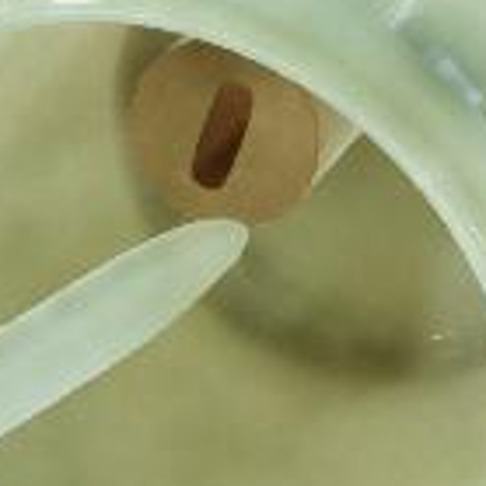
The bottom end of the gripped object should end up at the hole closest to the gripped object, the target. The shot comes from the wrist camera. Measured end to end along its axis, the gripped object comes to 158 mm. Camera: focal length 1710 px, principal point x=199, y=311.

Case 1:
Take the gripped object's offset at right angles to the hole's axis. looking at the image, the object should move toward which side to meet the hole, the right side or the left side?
the left side

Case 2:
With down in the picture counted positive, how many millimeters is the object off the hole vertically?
8.4 mm

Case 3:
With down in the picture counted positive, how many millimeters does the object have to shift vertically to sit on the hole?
-8.4 mm

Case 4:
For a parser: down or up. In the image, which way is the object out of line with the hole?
down

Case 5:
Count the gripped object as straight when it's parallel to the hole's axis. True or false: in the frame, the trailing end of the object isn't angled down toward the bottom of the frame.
True

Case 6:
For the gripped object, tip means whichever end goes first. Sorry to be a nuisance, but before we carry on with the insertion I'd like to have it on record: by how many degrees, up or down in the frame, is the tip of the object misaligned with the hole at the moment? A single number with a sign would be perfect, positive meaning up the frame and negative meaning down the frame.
-8°

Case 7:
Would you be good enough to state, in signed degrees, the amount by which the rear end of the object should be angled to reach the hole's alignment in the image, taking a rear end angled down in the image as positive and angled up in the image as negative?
+8°

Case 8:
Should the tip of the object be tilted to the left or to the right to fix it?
The tip should be tilted to the left.
